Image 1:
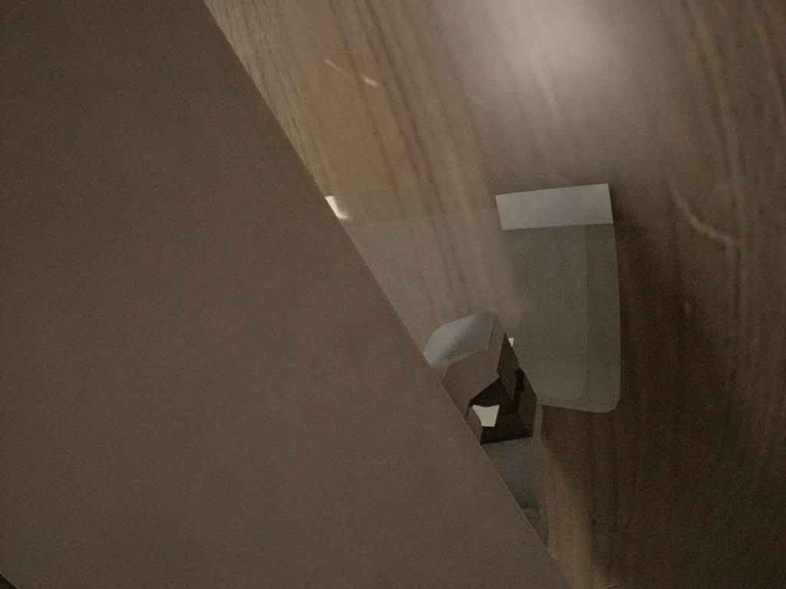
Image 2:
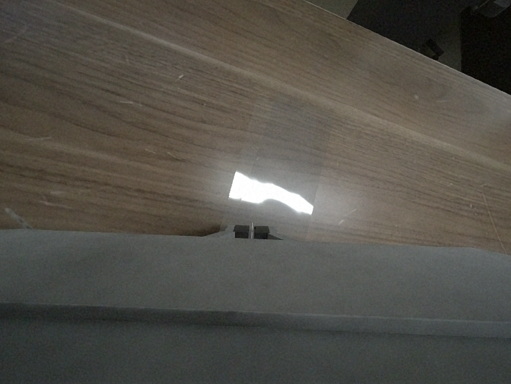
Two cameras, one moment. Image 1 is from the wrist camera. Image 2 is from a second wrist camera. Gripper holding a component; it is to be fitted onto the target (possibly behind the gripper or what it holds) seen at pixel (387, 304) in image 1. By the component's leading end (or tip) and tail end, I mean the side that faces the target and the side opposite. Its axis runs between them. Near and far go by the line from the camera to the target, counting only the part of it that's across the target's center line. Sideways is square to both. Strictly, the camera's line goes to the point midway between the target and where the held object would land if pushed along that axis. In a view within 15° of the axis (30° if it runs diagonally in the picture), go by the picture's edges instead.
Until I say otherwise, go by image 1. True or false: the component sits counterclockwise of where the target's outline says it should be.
False.

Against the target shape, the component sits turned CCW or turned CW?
CW

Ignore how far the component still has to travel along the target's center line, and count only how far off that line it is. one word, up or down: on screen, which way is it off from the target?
up

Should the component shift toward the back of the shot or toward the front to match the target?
Toward the front

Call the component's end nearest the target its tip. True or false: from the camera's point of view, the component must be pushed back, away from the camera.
False
